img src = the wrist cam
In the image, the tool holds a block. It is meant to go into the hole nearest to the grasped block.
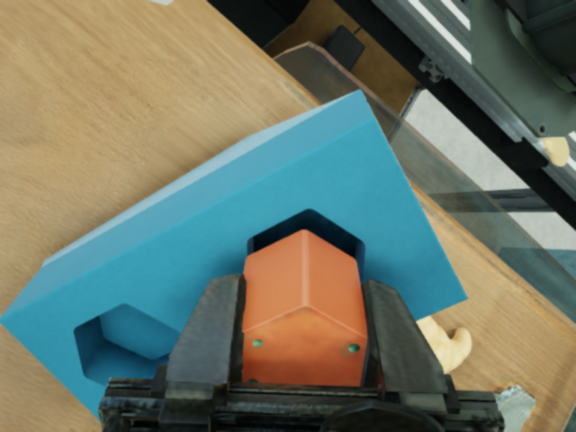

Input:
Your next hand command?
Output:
Tilt the block's tail end 3.5° closer to the camera, pivoting on its leading end. Shift the block 1.9 mm right and 4.2 mm closer to the camera. Then push it straight in.
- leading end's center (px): (301, 283)
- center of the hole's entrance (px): (306, 269)
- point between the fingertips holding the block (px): (301, 304)
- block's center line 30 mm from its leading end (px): (302, 343)
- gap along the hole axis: 2.0 mm
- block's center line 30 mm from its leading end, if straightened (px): (302, 339)
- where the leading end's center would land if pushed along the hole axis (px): (301, 280)
